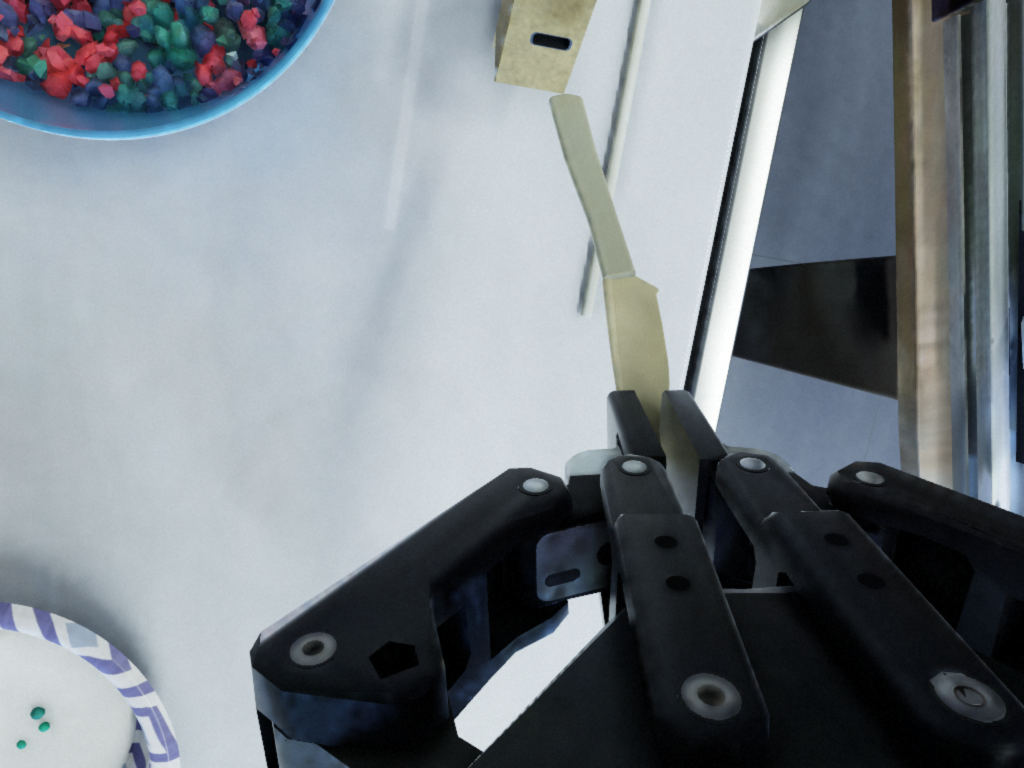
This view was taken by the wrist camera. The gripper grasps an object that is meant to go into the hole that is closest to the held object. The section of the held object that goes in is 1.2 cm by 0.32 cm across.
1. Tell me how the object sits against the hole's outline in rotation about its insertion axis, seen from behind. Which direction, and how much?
Counterclockwise, 8 degrees

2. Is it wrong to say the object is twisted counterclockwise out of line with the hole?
No

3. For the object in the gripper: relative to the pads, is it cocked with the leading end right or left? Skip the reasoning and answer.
Left

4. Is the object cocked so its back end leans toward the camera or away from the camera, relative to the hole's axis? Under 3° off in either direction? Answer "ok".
Toward

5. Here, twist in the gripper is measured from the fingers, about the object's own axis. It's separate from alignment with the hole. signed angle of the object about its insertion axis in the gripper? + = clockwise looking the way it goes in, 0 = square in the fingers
+4°

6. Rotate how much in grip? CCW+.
+4°

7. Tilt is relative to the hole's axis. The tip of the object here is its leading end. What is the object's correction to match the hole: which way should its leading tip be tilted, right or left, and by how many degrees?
Right, 7 degrees

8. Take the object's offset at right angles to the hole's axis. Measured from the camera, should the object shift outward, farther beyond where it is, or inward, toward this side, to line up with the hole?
Inward

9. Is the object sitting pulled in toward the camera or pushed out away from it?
Pushed out away from the camera, 1.2 mm.
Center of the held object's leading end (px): (564, 96)
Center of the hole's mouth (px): (551, 41)
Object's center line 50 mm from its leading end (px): (587, 197)
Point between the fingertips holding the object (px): (643, 429)
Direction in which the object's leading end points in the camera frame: [-0.10, -0.84, 0.53]
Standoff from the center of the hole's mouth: 25.4 mm
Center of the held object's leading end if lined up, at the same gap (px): (551, 94)
